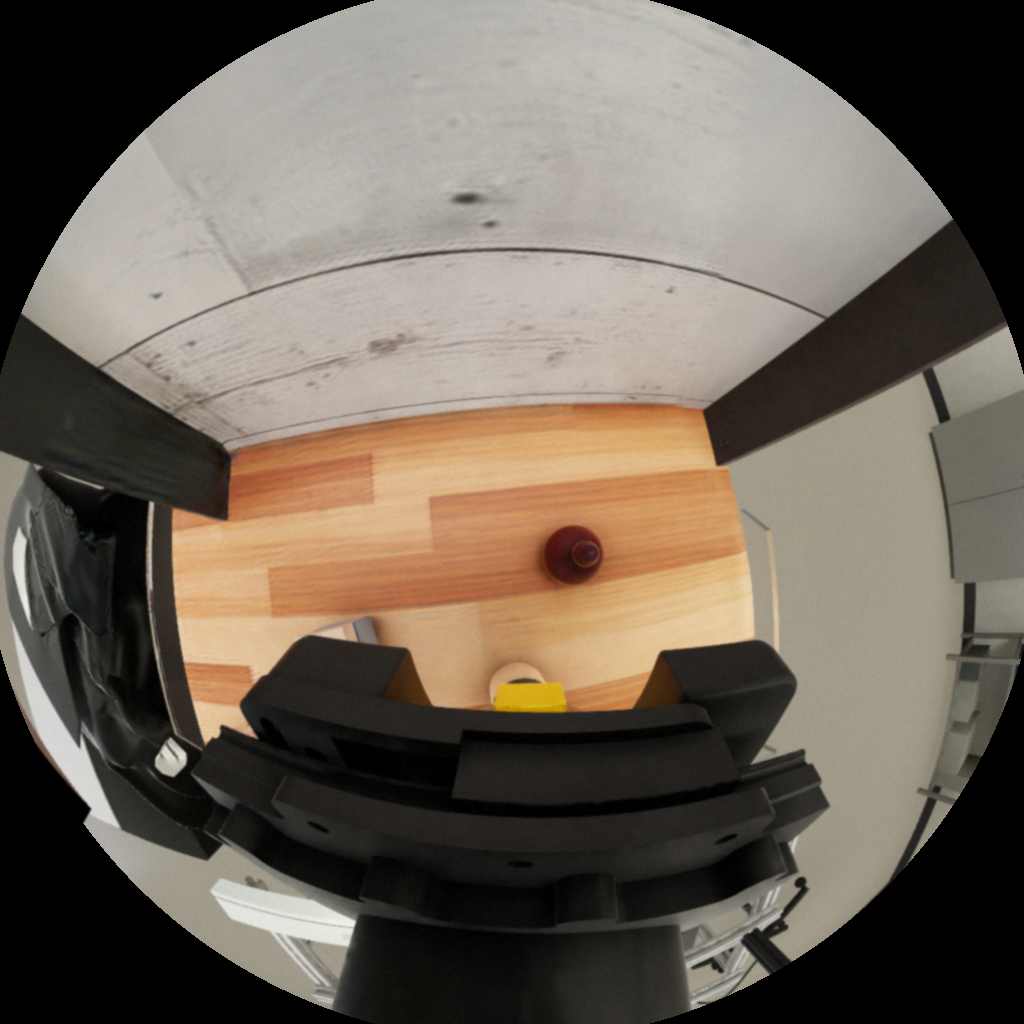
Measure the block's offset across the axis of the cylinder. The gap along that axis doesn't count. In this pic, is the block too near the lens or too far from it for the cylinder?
Too far

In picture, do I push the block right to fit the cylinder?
No

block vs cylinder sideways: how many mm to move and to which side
2.1 mm, left

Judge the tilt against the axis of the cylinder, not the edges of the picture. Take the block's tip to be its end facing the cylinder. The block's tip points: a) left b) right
b

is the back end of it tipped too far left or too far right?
left
